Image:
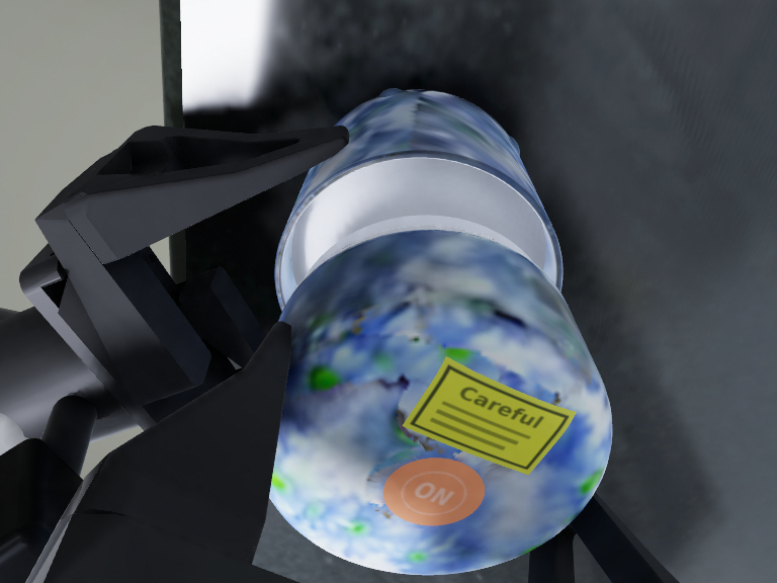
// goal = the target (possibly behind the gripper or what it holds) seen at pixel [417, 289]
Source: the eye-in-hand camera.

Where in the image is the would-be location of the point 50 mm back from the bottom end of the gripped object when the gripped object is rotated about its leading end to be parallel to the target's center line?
(424, 458)
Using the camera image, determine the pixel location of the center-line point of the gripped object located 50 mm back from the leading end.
(430, 455)
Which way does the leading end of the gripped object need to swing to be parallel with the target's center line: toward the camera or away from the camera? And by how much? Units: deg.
toward, 1°
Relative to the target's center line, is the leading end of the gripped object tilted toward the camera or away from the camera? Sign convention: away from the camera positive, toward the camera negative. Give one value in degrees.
1
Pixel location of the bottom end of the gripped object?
(421, 333)
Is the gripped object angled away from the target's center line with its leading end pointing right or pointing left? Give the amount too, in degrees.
left, 2°
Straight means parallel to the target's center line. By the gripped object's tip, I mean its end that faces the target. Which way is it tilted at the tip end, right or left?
left
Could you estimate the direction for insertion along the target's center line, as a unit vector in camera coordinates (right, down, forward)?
[0.03, -0.55, 0.83]
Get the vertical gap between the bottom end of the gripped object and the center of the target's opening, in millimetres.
4.2 mm
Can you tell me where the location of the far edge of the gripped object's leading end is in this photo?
(423, 428)
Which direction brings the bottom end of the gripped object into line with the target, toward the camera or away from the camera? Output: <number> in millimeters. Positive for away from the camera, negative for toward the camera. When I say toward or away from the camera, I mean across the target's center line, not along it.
-13.7
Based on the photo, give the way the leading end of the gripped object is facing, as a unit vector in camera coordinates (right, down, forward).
[0.00, -0.53, 0.85]
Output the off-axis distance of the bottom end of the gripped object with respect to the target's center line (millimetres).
13.8 mm
